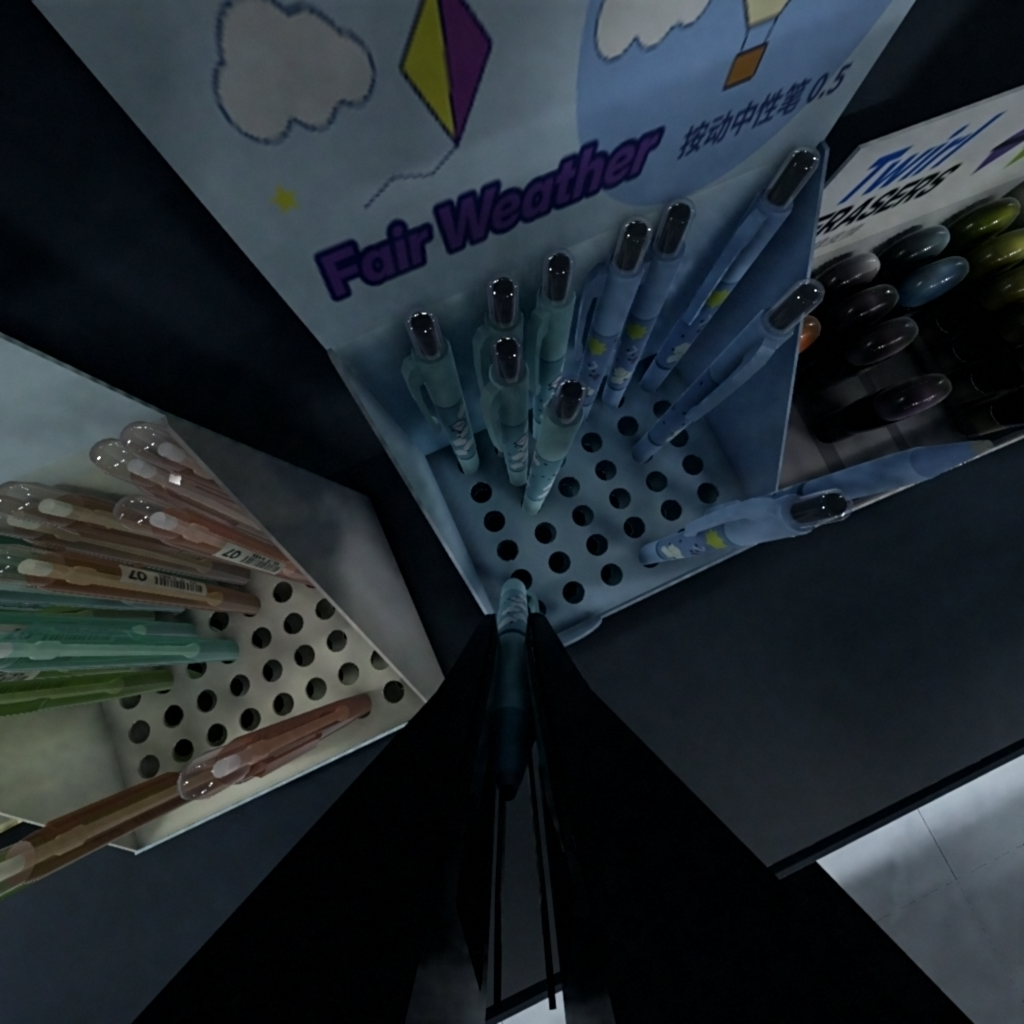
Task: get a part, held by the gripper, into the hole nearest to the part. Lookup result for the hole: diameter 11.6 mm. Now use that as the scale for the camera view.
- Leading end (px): (514, 584)
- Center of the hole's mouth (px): (521, 580)
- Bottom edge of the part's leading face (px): (514, 593)
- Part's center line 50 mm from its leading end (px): (513, 611)
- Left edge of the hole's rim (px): (510, 580)
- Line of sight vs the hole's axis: 4°
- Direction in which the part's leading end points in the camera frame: [0.01, 0.00, 1.00]

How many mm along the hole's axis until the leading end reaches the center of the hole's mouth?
Unclear from nearly end-on: roughly 0 to 8 mm. A look from the side would settle it.
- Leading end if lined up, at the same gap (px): (521, 580)
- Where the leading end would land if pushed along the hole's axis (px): (514, 584)

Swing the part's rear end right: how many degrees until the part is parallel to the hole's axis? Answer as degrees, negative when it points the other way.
0

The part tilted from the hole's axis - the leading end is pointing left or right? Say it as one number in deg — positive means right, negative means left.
0

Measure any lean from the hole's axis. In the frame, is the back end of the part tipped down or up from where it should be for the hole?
down

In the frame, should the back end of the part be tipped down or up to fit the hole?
up

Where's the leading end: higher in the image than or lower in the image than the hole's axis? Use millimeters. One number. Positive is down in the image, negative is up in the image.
2.2

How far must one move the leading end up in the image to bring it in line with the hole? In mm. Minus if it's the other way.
2.2
